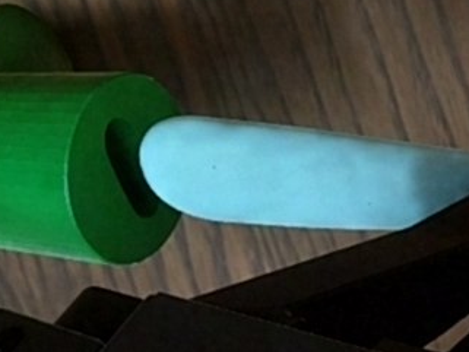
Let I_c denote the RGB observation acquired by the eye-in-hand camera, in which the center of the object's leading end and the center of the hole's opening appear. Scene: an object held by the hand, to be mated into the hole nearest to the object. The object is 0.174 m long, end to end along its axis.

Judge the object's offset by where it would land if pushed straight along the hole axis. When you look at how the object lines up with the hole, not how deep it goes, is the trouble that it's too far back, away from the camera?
No

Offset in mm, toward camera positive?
11 mm

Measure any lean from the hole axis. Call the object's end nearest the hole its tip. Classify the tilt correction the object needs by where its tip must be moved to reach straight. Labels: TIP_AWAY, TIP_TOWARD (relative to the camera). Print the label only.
TIP_AWAY

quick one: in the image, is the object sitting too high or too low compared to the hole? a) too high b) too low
a

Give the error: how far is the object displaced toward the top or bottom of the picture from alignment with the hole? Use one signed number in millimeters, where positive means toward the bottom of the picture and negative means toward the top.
-1 mm
